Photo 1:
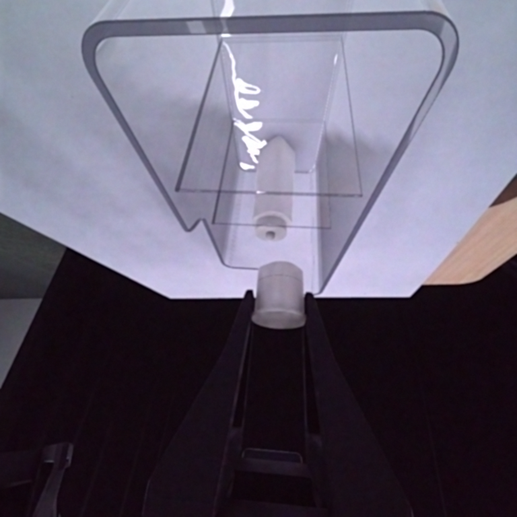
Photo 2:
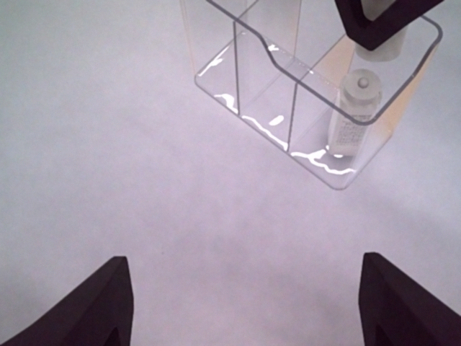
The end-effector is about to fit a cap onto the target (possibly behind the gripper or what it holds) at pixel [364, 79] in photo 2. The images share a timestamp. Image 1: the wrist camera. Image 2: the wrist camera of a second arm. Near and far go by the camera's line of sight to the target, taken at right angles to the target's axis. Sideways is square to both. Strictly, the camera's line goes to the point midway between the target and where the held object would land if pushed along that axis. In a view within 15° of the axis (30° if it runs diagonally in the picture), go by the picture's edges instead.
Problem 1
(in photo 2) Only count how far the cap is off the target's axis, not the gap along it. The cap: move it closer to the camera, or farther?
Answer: Closer

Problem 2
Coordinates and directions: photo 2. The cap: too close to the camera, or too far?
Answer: Too far

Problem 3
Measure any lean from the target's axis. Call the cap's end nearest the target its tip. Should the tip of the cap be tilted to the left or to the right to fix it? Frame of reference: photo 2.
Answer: The tip should be tilted to the left.

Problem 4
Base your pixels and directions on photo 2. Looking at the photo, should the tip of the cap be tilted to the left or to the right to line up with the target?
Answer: To the left.

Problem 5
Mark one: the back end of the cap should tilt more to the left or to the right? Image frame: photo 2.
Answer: right

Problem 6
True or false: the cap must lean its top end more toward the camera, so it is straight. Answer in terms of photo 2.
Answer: True
